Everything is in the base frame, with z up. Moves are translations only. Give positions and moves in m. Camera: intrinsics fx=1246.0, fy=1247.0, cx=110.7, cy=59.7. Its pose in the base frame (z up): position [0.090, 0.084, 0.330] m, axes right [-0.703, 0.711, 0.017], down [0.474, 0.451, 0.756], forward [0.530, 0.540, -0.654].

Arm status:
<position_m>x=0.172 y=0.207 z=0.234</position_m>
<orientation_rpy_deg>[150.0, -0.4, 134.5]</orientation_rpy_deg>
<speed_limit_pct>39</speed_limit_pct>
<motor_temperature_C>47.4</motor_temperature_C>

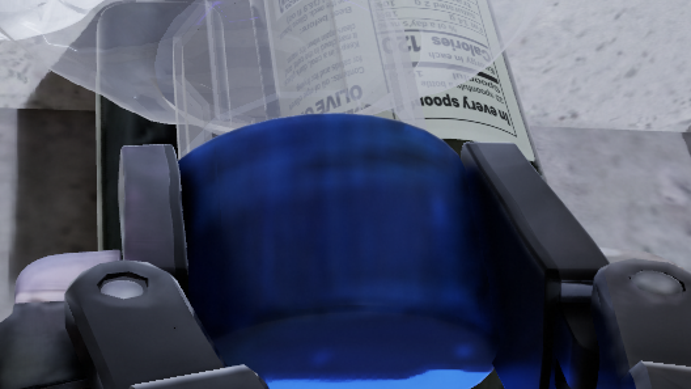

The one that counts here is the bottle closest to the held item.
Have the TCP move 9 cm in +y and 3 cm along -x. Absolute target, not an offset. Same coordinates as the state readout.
x=0.142 y=0.297 z=0.234
